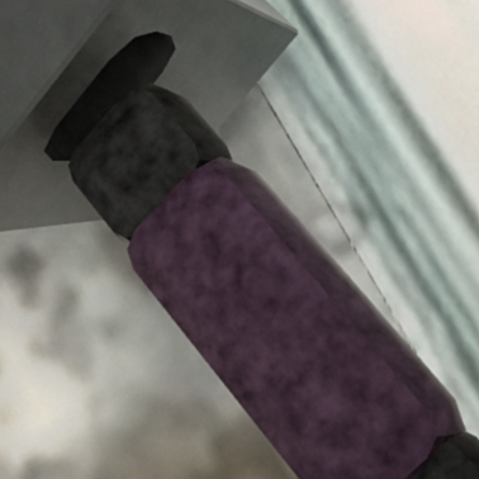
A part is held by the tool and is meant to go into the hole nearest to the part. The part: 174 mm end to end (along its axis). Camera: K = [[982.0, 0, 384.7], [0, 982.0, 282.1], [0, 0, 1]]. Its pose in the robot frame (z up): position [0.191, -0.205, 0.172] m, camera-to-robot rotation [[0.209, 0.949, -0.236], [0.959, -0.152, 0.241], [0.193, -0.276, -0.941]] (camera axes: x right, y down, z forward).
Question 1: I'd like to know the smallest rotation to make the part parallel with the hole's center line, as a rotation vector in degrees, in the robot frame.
[-5, 7, 9]
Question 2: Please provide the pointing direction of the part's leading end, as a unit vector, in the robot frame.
[-0.89, -0.44, -0.15]
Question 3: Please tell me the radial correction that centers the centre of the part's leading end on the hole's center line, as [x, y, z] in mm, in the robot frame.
[-0.7, 1.0, 2.9]
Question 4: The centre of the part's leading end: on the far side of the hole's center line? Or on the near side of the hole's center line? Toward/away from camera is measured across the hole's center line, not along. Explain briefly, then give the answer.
Leading end at (115, 122), hole at (111, 98)
Gap along the axis ≈ 1.8 mm
Pushed straight in, it lands at (106, 113)
Its miss has a component of 7.0 px to the far side
Scale that way ≈ 2.9 px/mm
Offset = 7.0 / 2.9 = 2.4 mm
Answer: Far side
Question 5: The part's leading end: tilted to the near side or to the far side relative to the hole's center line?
Far side
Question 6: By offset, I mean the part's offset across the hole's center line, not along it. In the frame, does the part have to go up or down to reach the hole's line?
It has to go up in the frame.
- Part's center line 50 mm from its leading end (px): (352, 411)
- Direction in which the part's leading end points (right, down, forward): [-0.64, -0.73, 0.24]
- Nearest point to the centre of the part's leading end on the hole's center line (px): (121, 107)
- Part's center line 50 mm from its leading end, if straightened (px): (388, 385)
